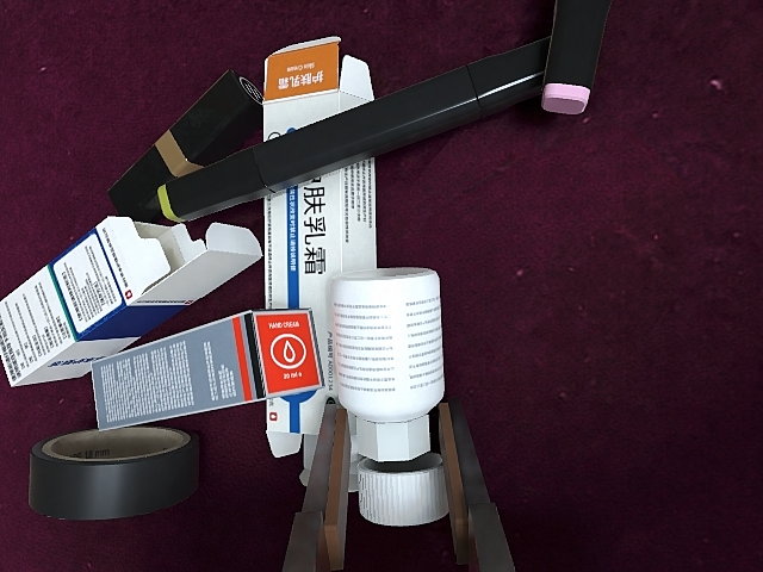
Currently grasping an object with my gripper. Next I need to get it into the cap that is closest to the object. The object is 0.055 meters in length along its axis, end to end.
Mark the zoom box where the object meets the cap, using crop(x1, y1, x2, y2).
crop(210, 222, 560, 572)
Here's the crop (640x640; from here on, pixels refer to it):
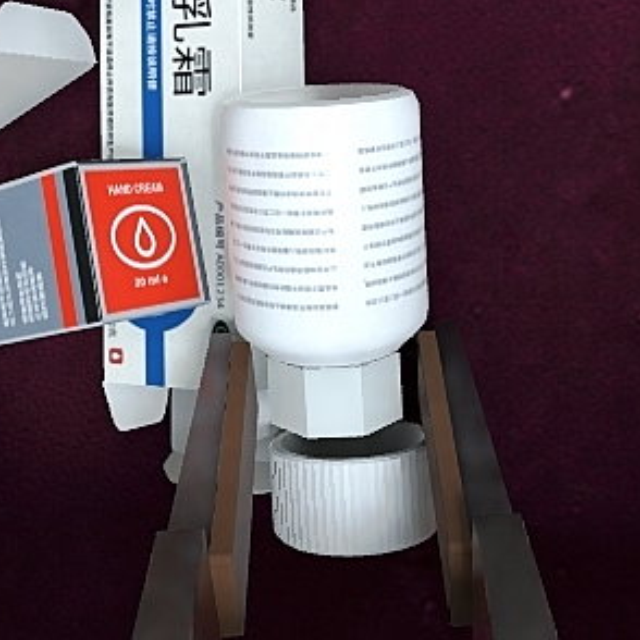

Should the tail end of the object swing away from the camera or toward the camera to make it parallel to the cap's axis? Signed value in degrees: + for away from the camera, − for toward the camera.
9

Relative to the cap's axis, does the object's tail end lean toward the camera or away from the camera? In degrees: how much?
Toward, 9°

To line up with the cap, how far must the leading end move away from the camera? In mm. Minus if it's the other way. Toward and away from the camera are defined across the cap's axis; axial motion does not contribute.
2.1

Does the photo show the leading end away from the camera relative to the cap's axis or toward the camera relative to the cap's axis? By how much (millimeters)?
Toward, 2.1 mm

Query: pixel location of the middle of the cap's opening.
[352, 438]

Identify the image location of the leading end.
[336, 410]

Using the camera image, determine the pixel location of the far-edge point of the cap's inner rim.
[351, 420]

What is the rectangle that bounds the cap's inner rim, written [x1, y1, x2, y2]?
[279, 420, 424, 458]

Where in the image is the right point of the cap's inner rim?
[425, 434]

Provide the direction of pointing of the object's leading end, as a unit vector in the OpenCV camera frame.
[0.06, 0.99, 0.11]

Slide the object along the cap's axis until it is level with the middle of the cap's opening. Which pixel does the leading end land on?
[338, 442]

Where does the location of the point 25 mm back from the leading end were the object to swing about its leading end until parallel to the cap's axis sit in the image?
[328, 265]

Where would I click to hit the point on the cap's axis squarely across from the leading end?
[350, 406]

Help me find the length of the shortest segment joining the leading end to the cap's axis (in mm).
3.2 mm
